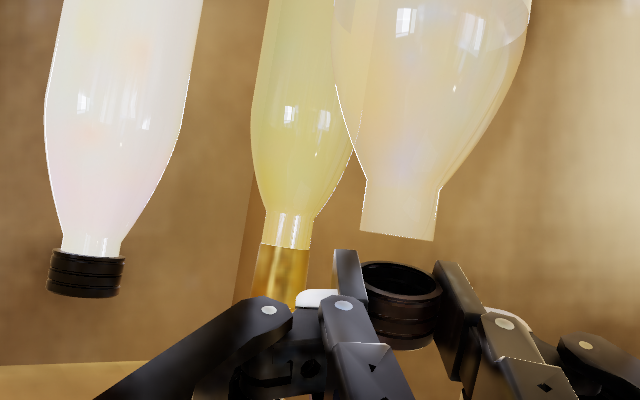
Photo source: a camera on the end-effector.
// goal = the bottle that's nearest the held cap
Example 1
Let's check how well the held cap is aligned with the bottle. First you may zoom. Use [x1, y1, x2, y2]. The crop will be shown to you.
[310, 210, 490, 390]
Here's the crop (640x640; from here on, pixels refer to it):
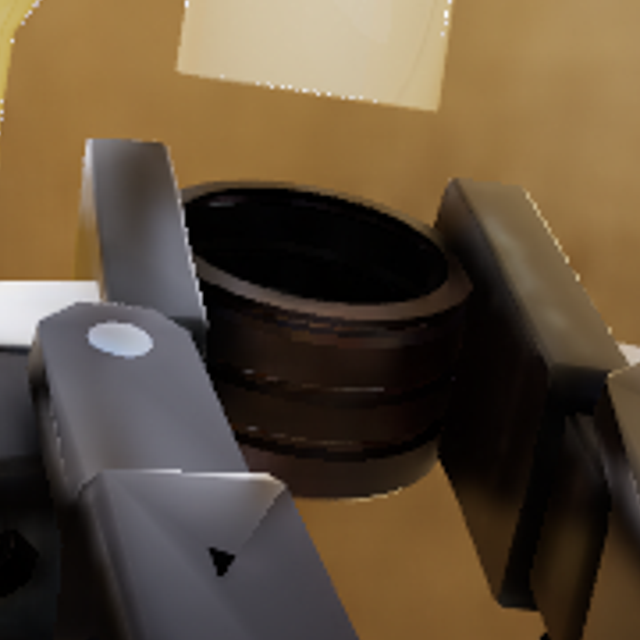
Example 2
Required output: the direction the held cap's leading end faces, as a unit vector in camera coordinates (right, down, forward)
[0.12, -0.96, -0.26]
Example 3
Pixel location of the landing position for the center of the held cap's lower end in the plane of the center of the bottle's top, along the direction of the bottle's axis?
(331, 94)
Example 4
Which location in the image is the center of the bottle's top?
(305, 91)
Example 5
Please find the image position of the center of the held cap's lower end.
(310, 241)
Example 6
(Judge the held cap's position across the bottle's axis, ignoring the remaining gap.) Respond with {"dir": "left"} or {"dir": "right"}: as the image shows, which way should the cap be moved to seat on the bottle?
{"dir": "left"}
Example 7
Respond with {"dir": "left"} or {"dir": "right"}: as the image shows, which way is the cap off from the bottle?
{"dir": "right"}
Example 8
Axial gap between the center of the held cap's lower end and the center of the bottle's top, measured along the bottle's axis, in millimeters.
14 mm
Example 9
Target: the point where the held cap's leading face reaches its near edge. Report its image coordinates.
(300, 309)
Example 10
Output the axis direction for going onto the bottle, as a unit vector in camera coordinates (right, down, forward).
[0.15, -0.99, 0.07]
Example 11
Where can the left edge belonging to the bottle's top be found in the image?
(174, 71)
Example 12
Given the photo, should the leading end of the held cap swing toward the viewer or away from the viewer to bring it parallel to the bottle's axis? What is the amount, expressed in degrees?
away, 19°
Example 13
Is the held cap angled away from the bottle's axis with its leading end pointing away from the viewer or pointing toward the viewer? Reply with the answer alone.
toward
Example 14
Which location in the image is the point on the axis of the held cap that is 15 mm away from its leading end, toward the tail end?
(284, 389)
